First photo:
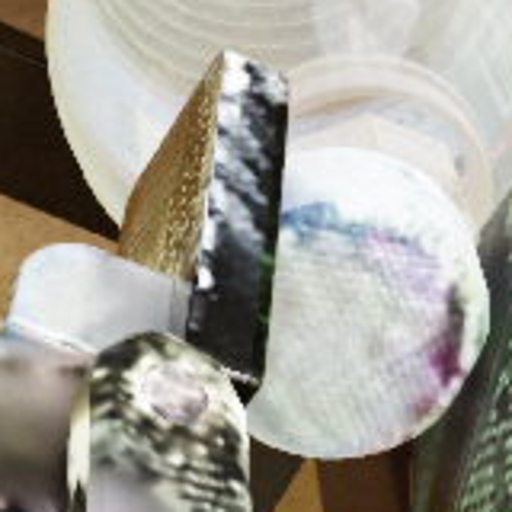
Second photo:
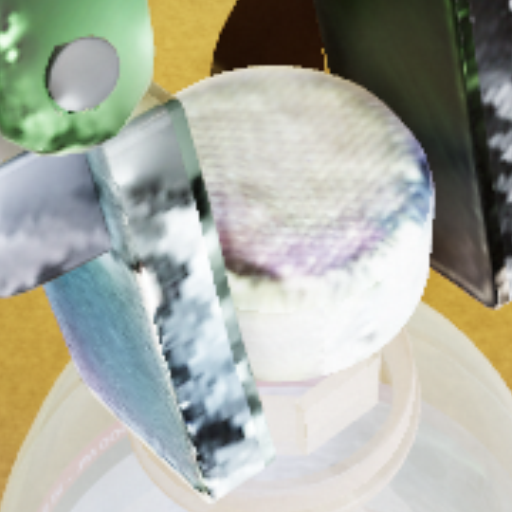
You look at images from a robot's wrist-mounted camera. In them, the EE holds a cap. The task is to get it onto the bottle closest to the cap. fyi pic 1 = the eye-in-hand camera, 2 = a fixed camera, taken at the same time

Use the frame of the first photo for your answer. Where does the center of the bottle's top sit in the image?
(372, 251)

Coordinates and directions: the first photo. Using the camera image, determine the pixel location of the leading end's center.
(331, 278)

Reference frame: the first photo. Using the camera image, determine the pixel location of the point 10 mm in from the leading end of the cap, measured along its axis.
(343, 333)

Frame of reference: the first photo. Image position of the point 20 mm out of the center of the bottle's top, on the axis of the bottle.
(402, 366)

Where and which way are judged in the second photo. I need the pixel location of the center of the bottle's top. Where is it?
(267, 310)

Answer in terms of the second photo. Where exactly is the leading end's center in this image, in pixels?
(276, 252)

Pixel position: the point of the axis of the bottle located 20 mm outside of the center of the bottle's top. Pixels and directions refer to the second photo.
(260, 164)

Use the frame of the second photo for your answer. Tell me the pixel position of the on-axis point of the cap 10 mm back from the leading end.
(275, 181)

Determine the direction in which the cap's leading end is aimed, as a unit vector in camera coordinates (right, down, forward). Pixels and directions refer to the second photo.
[-0.04, 0.55, 0.83]

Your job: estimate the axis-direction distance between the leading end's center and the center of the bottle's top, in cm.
0.28

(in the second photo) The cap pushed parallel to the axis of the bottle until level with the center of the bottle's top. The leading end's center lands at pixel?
(276, 271)

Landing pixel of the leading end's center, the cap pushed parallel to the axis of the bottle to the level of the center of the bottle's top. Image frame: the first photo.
(328, 263)

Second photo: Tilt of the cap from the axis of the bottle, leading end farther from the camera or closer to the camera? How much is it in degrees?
1 deg farther

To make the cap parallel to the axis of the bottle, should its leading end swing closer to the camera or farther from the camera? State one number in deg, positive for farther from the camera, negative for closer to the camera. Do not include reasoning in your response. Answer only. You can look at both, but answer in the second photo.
-1

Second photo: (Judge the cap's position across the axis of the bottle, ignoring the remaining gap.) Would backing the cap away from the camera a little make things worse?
Yes

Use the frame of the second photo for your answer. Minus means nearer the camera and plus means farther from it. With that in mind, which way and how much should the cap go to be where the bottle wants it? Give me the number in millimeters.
-4.2 mm

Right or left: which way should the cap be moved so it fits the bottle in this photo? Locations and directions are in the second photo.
left

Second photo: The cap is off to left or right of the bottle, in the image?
Right

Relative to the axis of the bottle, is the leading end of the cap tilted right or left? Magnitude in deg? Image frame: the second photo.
1 deg left

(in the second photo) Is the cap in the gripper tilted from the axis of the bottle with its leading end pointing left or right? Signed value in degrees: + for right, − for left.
-1
